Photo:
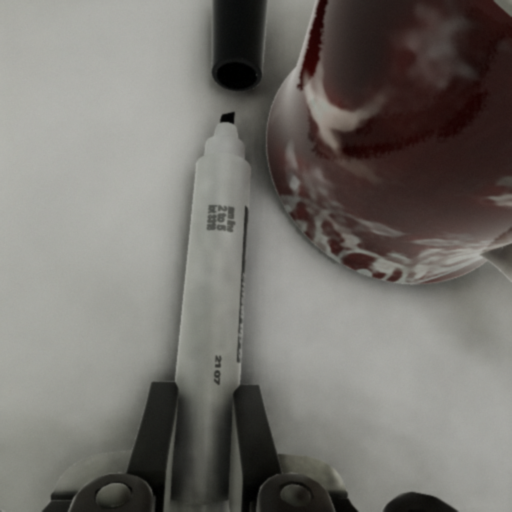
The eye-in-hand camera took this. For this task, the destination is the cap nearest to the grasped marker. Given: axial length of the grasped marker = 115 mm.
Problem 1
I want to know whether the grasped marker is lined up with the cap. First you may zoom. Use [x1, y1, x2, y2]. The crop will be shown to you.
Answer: [150, 40, 350, 240]
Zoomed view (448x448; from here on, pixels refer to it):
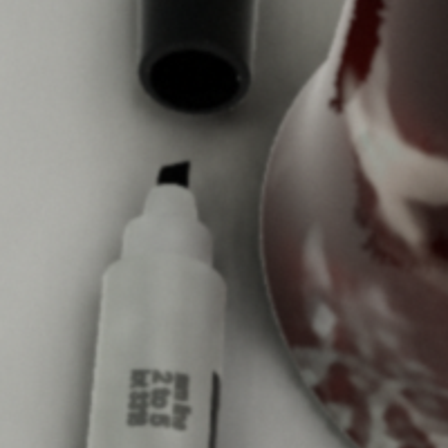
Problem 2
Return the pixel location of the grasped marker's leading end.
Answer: (177, 164)
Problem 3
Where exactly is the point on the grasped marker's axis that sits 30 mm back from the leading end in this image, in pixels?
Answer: (163, 355)
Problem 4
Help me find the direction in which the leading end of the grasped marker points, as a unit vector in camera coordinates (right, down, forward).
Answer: [0.04, -0.95, 0.30]
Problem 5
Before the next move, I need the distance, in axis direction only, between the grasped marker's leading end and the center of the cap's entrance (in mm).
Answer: 13.9 mm
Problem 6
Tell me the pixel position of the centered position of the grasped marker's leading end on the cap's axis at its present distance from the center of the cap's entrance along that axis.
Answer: (189, 164)
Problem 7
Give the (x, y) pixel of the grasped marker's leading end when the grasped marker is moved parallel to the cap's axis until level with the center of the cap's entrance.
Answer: (182, 80)
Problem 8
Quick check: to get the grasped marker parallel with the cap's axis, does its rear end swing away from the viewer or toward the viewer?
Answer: Away
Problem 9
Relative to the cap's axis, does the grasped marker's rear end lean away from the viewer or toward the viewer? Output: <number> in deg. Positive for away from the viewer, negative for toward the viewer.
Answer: -3
